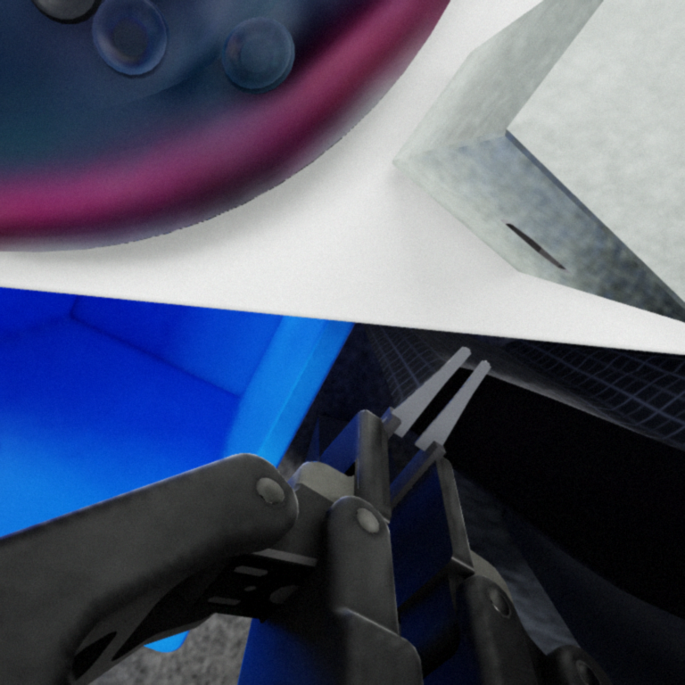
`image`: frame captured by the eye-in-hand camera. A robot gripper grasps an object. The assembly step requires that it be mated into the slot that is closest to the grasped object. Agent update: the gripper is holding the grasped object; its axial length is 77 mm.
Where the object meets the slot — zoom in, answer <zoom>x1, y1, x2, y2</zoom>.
<zoom>265, 170, 685, 590</zoom>
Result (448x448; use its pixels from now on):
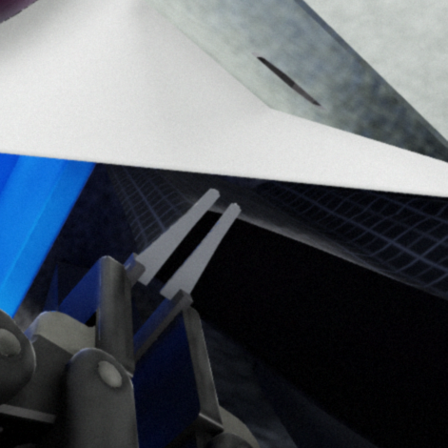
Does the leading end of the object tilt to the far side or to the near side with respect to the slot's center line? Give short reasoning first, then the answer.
If it were straight, the object would be seen about 90° from end-on
It's seen about 94° from end-on
Its rear end leans 94 - 90 = 4° to the far side, so its leading end points to the near side
So: near side
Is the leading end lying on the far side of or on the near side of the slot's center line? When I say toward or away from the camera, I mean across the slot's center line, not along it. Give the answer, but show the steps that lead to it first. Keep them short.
Leading end at (227, 197), slot at (288, 81)
Gap along the axis ≈ 27.8 mm
Pushed straight in, it lands at (308, 98)
Its miss has a component of 2.6 px to the far side
Scale that way ≈ 1.11 px/mm
Offset = 2.6 / 1.11 = 2.3 mm
So: far side
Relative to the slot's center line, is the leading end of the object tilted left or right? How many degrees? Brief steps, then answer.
Leading end at (227, 197)
30 mm back along its center line: (147, 295)
If it were straight, that would be at (146, 297)
The difference has a component of 0.3 px left
At about 4.32 px/mm, that's 0.3 / 4.32 = 0.1 mm
Its rear end leans asin(0.1 / 30) = 0° that way
So: 0°
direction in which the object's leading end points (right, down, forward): [0.58, -0.79, -0.21]
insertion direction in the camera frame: [0.60, -0.79, -0.15]
